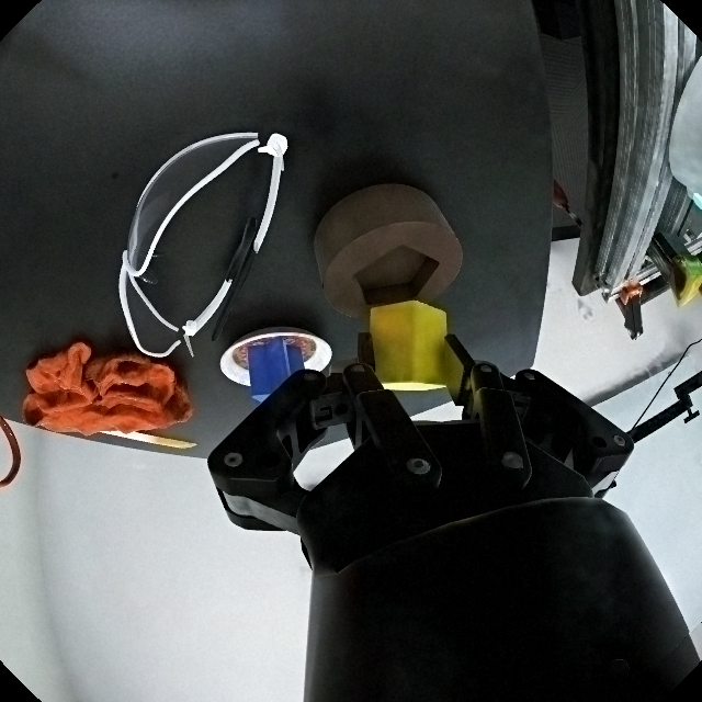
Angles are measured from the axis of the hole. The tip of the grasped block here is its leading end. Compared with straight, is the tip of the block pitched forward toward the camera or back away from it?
The tip is pitched forward toward the camera.
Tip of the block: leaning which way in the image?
Right
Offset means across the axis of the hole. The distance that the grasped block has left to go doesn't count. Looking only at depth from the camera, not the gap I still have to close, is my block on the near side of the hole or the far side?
It's on the far side.
